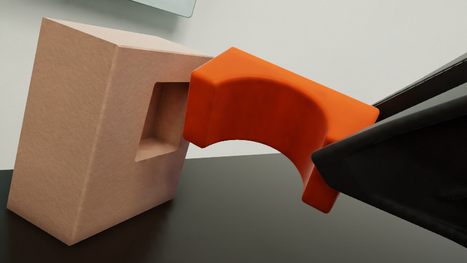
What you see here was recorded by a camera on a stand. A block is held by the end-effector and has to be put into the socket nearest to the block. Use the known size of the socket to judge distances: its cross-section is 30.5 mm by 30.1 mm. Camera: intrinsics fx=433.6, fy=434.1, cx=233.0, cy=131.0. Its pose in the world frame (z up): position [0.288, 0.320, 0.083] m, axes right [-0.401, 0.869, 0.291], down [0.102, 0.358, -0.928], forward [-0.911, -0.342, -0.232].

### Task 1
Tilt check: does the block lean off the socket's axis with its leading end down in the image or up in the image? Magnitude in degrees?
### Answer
Up, 4°
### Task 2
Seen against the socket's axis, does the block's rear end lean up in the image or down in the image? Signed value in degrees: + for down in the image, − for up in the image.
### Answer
4
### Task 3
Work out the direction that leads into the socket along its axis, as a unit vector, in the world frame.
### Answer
[0.00, -1.00, 0.00]
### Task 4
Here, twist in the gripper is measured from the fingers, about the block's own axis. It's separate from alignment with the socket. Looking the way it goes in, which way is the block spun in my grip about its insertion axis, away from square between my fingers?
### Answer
Counterclockwise
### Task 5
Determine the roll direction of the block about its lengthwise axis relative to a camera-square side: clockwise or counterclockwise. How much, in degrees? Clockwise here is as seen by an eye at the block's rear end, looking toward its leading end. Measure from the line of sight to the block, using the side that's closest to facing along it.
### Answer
Counterclockwise, 35°
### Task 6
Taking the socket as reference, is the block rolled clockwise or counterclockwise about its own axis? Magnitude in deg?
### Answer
Counterclockwise, 23°
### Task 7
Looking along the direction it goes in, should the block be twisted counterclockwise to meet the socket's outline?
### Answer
No.
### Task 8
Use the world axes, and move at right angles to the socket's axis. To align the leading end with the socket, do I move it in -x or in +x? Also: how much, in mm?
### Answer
+x, 5 mm
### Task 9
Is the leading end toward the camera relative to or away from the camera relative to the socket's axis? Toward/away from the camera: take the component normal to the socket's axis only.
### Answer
Away
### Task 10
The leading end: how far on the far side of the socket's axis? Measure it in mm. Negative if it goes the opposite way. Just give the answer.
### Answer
1
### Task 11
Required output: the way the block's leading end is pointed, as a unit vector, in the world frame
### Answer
[0.02, -1.00, 0.08]
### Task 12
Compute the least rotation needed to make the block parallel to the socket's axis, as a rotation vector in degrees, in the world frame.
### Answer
[4, 0, -1]
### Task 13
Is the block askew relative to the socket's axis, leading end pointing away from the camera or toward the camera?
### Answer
Toward
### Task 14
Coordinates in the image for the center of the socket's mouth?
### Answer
(167, 119)
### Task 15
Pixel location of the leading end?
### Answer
(206, 91)
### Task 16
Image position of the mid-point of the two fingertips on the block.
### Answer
(338, 150)
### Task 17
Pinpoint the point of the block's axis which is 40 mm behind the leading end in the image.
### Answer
(301, 136)
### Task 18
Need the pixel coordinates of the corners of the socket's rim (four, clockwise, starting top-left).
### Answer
(155, 81), (196, 82), (177, 150), (134, 162)
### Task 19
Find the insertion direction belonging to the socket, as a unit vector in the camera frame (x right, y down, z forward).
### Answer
[-0.87, -0.36, 0.34]
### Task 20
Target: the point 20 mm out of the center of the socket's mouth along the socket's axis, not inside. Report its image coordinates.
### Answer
(211, 138)
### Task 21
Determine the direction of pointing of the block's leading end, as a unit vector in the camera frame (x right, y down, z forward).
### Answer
[-0.85, -0.43, 0.30]
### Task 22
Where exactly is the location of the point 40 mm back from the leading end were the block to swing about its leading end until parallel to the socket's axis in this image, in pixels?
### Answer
(303, 128)
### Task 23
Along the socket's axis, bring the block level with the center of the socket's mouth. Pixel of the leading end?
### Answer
(184, 82)
